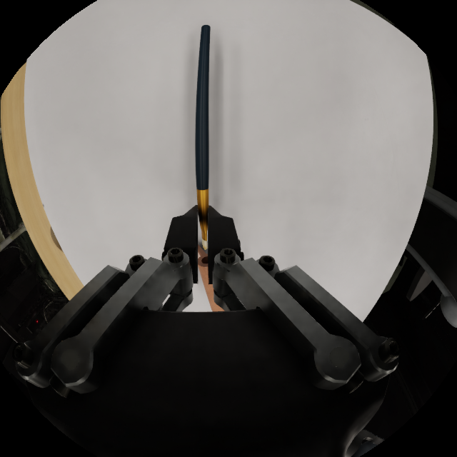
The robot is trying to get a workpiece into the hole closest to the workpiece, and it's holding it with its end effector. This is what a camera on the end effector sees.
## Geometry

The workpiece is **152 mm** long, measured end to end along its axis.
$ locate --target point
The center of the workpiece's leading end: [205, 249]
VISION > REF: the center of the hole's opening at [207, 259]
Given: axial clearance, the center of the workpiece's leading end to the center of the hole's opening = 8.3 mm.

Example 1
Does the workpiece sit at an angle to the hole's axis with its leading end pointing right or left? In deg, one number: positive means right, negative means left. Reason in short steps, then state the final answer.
Leading end at [205, 249]
50 mm back along its center line: [202, 179]
If it were straight, that would be at [190, 180]
The difference has a component of 12.2 px right
At about 1.68 px/mm, that's 12.2 / 1.68 = 7.3 mm
Its rear end leans asin(7.3 / 50) = 8° that way, so its leading end points left
So: -8
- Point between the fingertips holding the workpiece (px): [203, 207]
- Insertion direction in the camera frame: [0.12, 0.86, 0.49]
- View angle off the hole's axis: 52 degrees
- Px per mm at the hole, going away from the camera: 0.8
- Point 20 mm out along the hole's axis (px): [201, 236]
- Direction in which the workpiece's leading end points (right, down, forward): [-0.02, 0.89, 0.46]
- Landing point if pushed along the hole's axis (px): [207, 258]
